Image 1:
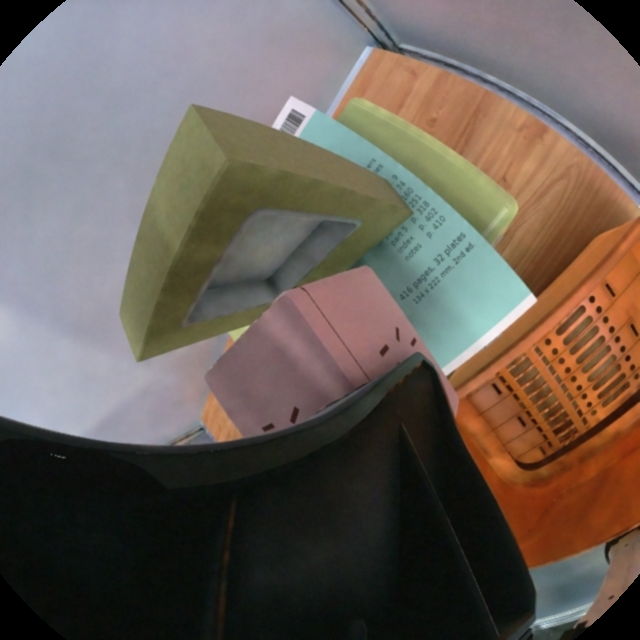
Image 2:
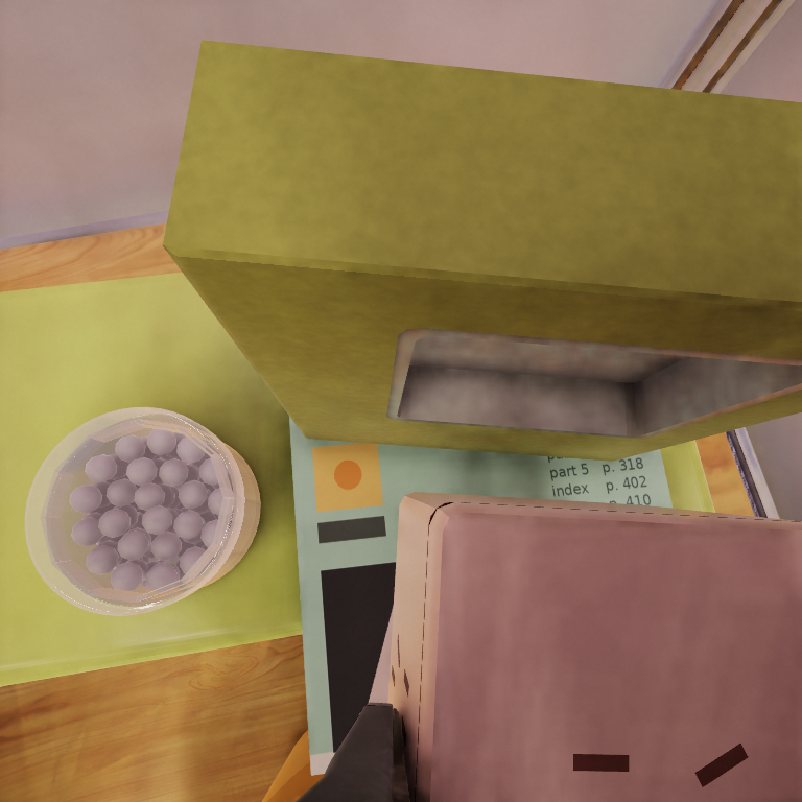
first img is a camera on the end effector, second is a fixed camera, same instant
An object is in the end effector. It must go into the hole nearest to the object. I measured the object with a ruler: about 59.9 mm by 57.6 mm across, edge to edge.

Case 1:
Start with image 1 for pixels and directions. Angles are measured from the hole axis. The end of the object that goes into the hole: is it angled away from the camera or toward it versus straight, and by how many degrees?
Toward the camera, 3°

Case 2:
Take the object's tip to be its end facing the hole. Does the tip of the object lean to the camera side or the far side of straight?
It leans to the camera side, by 3°.

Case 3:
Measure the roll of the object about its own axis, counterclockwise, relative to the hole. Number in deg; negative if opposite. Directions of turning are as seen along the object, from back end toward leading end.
-2

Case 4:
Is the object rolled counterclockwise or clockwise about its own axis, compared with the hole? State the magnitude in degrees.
clockwise, 2°

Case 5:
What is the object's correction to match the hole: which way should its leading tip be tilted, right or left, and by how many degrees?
Right, 4 degrees

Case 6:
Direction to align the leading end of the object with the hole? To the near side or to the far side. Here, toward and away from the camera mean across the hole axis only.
far side

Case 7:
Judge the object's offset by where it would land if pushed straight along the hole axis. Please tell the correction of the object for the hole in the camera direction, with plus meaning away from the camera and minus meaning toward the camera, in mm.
+5.8 mm
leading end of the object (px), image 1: [284, 317]
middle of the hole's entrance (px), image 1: [271, 271]
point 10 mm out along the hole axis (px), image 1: [283, 290]
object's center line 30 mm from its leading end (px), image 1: [330, 381]
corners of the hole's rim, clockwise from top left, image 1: [255, 214], [359, 223], [280, 299], [183, 325]
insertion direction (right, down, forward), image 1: [-0.52, -0.84, 0.14]
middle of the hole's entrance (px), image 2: [560, 400]
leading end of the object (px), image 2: [576, 504]
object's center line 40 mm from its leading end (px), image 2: [573, 743]
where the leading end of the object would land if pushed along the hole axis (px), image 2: [575, 391]
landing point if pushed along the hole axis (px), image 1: [258, 273]

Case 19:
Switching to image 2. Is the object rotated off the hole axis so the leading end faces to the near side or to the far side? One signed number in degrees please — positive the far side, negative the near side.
-5
